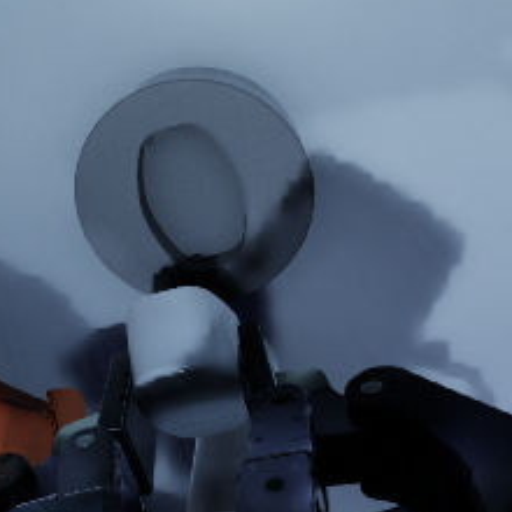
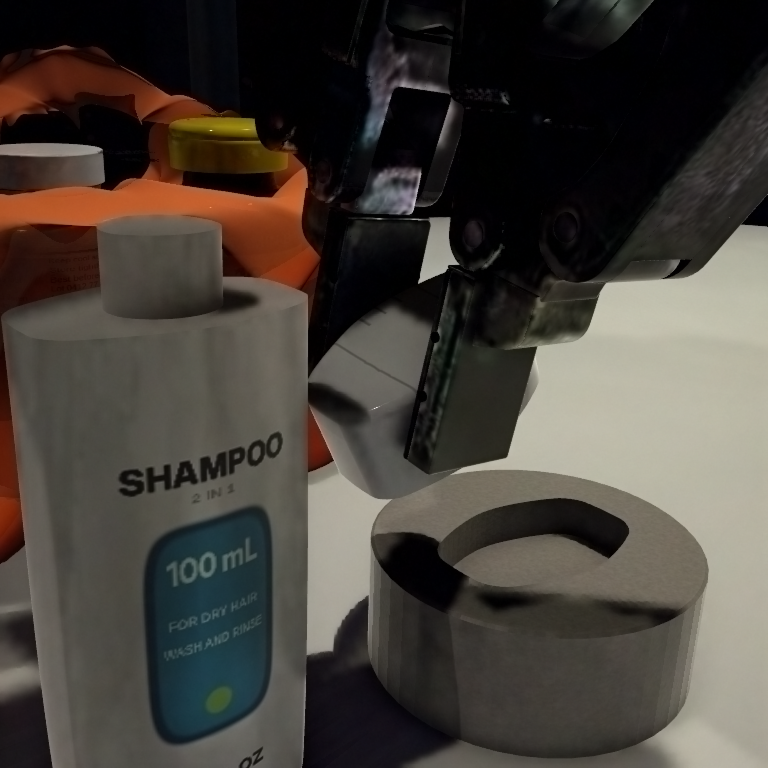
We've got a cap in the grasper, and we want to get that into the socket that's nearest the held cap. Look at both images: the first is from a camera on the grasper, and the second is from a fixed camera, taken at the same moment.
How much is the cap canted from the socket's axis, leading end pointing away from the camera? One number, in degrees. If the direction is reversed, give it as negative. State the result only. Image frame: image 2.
+24.3
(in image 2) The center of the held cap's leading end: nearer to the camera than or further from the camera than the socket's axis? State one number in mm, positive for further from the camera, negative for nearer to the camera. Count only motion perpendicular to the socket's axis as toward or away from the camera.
-14.8
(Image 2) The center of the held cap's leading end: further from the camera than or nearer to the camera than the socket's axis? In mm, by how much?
Nearer, 14.8 mm
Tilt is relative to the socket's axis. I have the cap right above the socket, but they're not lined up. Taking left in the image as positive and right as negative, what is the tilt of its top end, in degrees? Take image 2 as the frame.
13.9°
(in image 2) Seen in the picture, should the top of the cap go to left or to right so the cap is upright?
right
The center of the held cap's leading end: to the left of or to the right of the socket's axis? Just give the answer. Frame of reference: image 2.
Left
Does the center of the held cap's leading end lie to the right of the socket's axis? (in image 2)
No
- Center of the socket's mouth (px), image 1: (192, 200)
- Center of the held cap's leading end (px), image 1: (185, 335)
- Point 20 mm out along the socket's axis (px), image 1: (185, 225)
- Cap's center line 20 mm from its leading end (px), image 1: (195, 400)
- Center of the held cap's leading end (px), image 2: (439, 417)
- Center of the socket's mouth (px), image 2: (535, 538)
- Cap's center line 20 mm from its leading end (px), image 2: (415, 345)
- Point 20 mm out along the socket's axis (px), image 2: (543, 459)
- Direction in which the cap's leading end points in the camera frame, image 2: [0.27, 0.72, 0.64]
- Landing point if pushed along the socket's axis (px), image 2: (431, 561)
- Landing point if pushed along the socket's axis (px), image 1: (195, 277)
